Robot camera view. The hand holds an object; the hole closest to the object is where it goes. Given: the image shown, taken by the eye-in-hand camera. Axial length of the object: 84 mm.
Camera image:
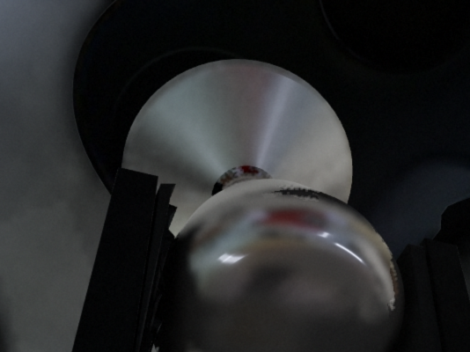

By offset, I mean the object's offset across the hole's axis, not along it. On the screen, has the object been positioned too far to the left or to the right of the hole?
It has been positioned too far to the right.
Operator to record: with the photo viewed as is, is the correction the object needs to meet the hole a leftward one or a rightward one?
Leftward
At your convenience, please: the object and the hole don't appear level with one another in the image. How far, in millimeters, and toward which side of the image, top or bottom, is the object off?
Toward the top, 9.0 mm
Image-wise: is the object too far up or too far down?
Too far up
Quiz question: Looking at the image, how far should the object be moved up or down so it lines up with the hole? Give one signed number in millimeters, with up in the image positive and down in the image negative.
-9.0 mm
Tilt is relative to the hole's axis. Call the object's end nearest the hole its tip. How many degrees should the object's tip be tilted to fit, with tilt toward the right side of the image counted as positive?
-1.6°
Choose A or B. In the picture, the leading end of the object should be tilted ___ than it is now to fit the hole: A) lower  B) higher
A
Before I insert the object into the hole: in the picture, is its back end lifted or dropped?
Dropped
